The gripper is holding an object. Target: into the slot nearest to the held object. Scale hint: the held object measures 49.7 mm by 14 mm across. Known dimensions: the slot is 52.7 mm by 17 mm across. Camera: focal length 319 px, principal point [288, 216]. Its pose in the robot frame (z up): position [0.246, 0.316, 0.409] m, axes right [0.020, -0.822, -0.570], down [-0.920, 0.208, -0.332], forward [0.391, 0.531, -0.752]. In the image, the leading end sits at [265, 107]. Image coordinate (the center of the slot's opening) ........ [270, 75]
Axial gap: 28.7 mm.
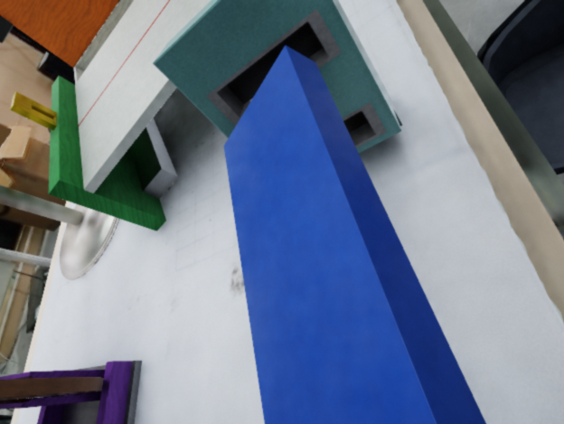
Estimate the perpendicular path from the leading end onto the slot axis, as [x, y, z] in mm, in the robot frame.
[0.1, -0.2, 0.1]

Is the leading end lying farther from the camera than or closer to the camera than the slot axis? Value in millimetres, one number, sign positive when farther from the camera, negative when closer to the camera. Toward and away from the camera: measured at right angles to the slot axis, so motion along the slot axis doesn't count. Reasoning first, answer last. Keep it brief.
Leading end at [265, 107], slot at [270, 75]
Gap along the axis ≈ 28.7 mm
Pushed straight in, it lands at [270, 76]
Its miss has a component of 0.5 px farther from the camera
Scale that way ≈ 2.14 px/mm
Offset = 0.5 / 2.14 = 0.2 mm
Final answer: 0.2

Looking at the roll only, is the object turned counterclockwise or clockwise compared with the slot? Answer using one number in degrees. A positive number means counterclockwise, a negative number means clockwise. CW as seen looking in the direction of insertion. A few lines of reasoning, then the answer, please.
Across its leading end, its midline runs from [250, 101] to [279, 114]
Matched to the slot, that would run from [254, 96] to [275, 118]
So it's rolled about 21° counterclockwise
Final answer: 21

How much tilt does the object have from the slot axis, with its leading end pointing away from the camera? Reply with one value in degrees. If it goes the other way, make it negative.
-6

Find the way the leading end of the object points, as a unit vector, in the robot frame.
[0.96, 0.29, -0.02]

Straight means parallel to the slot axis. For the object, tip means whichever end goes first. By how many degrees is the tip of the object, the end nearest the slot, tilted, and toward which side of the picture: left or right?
15° to the left
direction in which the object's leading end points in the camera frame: [-0.21, -0.81, 0.55]
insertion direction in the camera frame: [0.02, -0.74, 0.67]
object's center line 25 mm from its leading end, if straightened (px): [260, 144]
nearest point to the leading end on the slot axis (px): [265, 107]
